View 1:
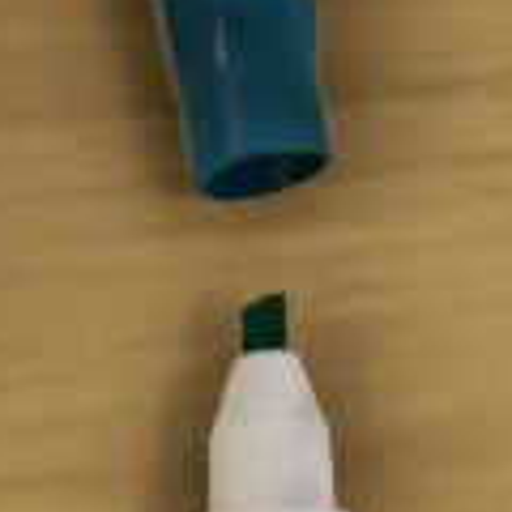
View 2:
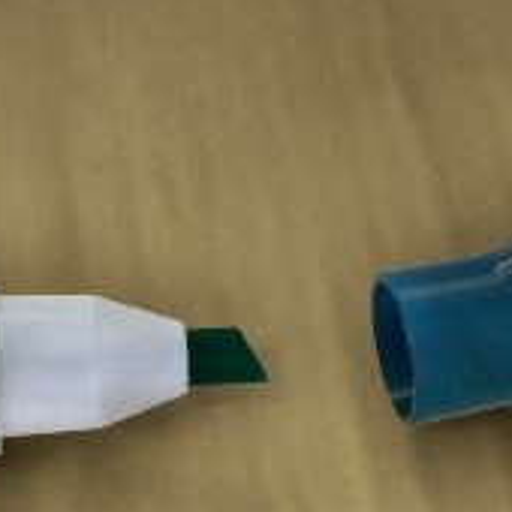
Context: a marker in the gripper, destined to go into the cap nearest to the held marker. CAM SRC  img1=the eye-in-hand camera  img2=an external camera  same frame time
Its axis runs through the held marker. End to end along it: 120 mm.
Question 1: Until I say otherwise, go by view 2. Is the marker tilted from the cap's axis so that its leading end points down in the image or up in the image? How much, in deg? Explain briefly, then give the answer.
Leading end at [267, 362]
20 mm back along its center line: [46, 373]
If it were straight, that would be at [51, 406]
The difference has a component of 33.0 px up in the image
At about 11.15 px/mm, that's 33.0 / 11.15 = 3.0 mm
Its back end leans asin(3.0 / 20) = 9° that way, so its leading end points down in the image
So: down, 9 degrees

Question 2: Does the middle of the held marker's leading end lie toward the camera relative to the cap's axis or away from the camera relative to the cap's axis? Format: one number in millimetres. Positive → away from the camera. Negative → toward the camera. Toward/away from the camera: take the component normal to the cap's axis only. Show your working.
View 2: leading end at [267, 362], cap at [392, 349]
View 1: leading end at [266, 290], cap at [263, 175]
Let g be the gap along the axis, d the offset away from view 2's camera, and s the offset downward in view 2
s ≈ -1.2 mm
In view 2 it looks 11.7 mm out along the axis: 0.97 g + 0.23 d = 11.7
In view 1 it looks -1.6 mm across the axis (right is positive): -0.69 d + 0.73 s = -1.6
Solving: g = 11.8 mm, d = 1.0 mm
So: 1.0

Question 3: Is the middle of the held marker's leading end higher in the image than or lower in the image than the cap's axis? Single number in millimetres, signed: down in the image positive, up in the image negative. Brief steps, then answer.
Leading end at [267, 362], cap at [392, 349]
Gap along the axis ≈ 11.7 mm
Pushed straight in, it lands at [387, 338]
Its miss has a component of 12.3 px up in the image
Scale that way ≈ 10.67 px/mm
Offset = 12.3 / 10.67 = 1.2 mm
So: -1.2
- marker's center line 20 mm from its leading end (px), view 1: [274, 480]
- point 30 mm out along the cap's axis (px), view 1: [311, 460]
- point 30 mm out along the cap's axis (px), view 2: [73, 414]
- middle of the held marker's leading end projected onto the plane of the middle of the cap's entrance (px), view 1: [247, 179]
